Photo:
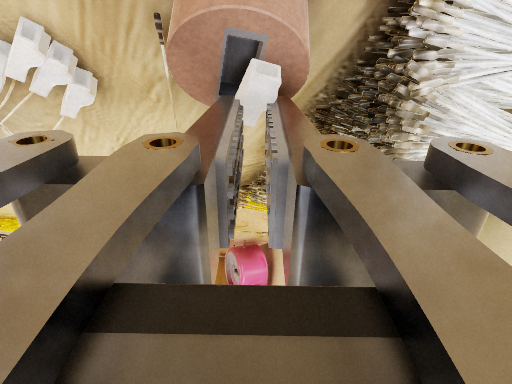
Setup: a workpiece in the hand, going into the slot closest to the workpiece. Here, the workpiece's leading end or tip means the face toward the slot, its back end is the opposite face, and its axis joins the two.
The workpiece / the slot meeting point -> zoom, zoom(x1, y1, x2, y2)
zoom(200, 10, 340, 150)
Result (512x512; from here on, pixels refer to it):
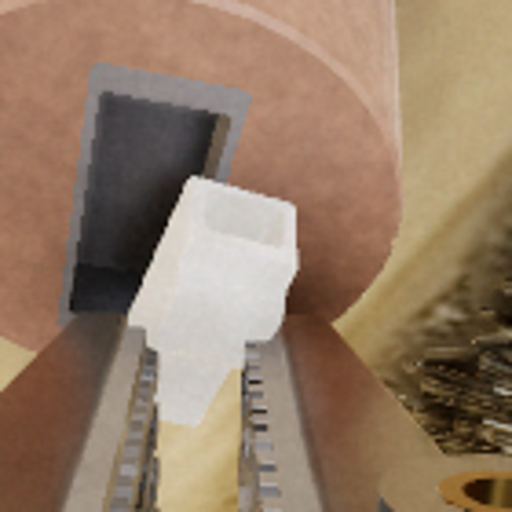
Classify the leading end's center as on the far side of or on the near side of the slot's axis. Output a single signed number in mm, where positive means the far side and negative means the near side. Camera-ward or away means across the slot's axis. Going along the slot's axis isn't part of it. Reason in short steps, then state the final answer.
Leading end at (194, 286), slot at (141, 226)
Gap along the axis ≈ 0.6 mm
Pushed straight in, it lands at (194, 281)
Its miss has a component of 52.0 px to the far side
Scale that way ≈ 7.43 px/mm
Offset = 52.0 / 7.43 = 7.0 mm
Answer: 7.0
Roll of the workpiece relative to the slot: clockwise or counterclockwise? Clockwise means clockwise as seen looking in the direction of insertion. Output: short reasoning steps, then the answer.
Across its leading end, its midline runs from (144, 274) to (242, 298)
Matched to the slot, that would run from (143, 278) to (244, 294)
So it's rolled about 7° clockwise
Answer: clockwise
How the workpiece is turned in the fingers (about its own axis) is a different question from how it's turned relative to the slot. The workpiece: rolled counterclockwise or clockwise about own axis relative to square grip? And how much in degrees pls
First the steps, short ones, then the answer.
Across its leading end, its midline runs from (144, 274) to (242, 298)
Square in the fingers, that would run from (142, 285) to (246, 287)
So it's rolled about 19° clockwise
Answer: clockwise, 19°
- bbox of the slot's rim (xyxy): [68, 90, 233, 328]
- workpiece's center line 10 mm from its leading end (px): (192, 374)
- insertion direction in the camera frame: [0.03, -0.94, 0.34]
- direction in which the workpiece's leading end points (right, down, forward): [0.02, -0.93, 0.35]
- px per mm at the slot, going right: 11.1
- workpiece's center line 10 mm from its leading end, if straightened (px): (191, 374)
